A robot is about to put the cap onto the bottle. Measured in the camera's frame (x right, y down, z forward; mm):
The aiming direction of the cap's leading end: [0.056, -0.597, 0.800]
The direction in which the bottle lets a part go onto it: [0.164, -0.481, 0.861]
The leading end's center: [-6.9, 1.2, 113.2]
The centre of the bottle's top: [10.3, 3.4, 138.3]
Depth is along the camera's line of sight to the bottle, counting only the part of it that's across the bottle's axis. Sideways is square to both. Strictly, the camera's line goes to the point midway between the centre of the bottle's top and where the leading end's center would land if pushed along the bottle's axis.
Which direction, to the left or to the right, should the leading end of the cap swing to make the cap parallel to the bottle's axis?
Right
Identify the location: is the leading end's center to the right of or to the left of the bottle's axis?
Left
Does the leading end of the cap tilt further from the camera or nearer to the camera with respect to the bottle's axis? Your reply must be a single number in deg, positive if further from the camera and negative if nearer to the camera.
-6
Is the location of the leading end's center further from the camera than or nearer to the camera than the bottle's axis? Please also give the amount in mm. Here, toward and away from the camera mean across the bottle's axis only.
Nearer, 10.4 mm
